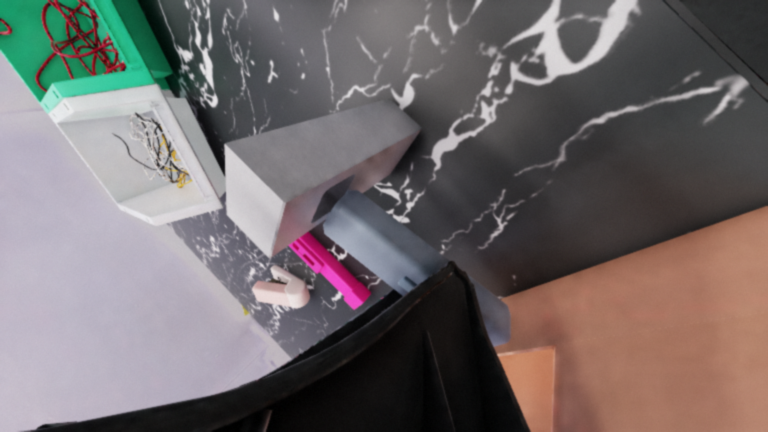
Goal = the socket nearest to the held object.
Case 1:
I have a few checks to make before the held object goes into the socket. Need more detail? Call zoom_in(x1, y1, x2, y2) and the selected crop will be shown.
zoom_in(280, 120, 470, 310)
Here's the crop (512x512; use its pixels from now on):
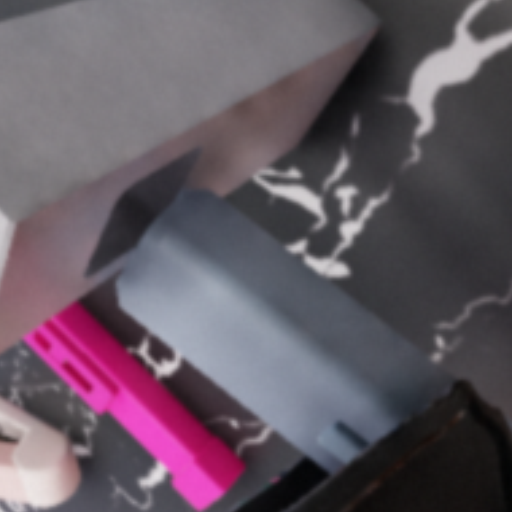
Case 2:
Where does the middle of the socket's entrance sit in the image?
(142, 214)
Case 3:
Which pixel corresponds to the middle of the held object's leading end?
(151, 236)
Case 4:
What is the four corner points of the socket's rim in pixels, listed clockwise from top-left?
(120, 191), (208, 140), (158, 230), (79, 284)
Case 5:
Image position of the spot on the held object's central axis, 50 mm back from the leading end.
(381, 416)
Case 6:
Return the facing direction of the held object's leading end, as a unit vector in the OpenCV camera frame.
[-0.79, -0.62, -0.04]
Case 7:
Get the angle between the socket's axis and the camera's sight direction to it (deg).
74.6°
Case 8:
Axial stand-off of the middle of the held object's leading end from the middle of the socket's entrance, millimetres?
1.1 mm
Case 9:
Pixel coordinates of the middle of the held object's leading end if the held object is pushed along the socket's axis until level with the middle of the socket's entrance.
(147, 232)
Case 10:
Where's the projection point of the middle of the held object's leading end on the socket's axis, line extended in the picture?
(147, 218)
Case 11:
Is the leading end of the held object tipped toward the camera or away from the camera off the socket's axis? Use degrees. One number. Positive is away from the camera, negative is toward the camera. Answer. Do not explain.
-5.5
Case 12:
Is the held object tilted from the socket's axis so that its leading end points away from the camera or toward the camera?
Toward
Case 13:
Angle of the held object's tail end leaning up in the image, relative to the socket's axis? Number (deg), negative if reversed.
+6.2
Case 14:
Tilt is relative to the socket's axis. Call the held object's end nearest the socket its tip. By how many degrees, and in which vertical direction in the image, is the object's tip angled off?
6.2° down
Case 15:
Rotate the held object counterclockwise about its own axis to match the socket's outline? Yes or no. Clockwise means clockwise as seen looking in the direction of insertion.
Yes
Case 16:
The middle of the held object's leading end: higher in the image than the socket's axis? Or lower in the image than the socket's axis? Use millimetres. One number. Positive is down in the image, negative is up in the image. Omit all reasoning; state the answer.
+1.6
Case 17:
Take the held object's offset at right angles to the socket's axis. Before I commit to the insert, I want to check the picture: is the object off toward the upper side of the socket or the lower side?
It's off toward the lower side in the picture.
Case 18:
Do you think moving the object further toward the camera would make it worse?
No
